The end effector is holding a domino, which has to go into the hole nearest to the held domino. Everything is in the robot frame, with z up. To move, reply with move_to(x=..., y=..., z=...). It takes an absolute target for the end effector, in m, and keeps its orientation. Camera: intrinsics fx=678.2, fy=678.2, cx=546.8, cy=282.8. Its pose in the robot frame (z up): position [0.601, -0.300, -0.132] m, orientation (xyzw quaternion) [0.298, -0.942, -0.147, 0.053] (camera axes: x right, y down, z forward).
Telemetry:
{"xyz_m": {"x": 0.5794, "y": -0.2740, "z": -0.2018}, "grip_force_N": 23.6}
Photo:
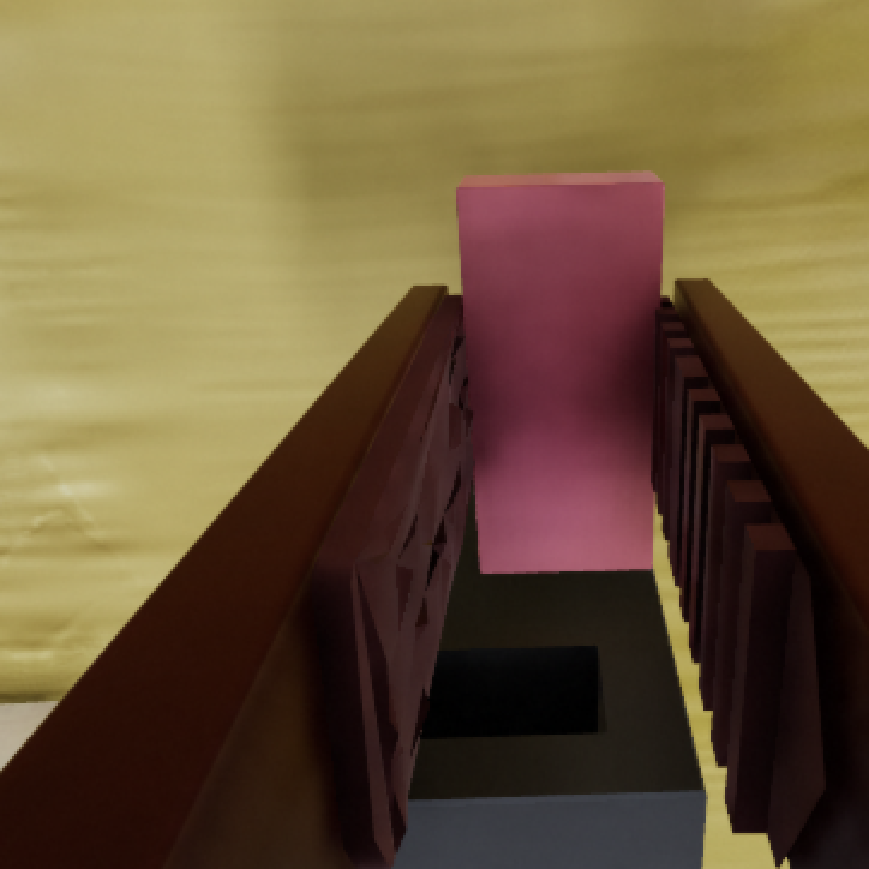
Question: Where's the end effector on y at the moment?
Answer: -0.2740 m
